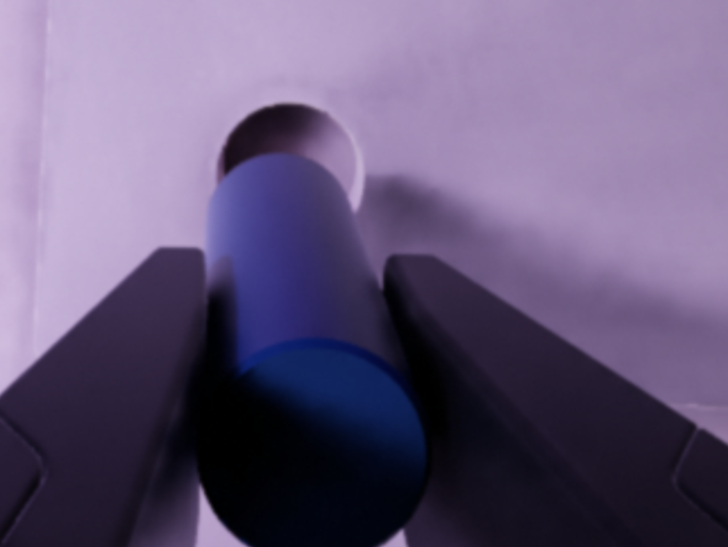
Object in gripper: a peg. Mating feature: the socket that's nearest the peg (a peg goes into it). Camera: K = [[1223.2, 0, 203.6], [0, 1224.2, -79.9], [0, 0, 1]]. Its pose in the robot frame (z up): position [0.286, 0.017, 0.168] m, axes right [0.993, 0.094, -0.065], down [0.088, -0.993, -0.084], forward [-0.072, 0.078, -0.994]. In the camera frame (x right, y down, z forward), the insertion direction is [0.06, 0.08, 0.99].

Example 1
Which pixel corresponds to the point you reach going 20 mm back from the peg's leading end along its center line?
[289, 293]

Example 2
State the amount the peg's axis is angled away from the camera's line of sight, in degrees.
18

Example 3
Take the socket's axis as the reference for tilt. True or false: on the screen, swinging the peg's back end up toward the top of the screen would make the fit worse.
False

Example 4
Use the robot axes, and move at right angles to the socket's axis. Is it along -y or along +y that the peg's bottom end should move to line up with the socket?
+y

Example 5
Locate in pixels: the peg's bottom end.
[279, 224]

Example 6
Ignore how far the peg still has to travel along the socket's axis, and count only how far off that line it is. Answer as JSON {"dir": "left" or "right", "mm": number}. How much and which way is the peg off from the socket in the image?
{"dir": "left", "mm": 1}

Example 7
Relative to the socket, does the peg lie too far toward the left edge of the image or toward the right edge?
It lies too far toward the left edge.

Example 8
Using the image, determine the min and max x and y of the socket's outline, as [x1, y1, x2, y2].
[218, 103, 362, 250]

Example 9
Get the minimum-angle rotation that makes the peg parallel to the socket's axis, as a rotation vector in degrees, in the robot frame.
[-8, -4, 0]

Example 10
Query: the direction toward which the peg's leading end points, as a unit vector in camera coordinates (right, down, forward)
[0.01, -0.07, 1.00]

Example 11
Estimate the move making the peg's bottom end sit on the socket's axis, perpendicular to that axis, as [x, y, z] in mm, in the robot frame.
[0.9, 3.4, 0.0]

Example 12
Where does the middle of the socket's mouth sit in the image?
[290, 176]

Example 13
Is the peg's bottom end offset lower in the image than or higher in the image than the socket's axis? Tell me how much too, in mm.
3 mm lower

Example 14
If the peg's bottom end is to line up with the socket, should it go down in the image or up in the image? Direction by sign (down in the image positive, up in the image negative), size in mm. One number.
-3

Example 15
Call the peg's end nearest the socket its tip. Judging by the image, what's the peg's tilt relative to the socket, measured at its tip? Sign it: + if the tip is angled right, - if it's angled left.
-3°

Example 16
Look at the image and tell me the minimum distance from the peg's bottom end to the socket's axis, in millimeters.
4
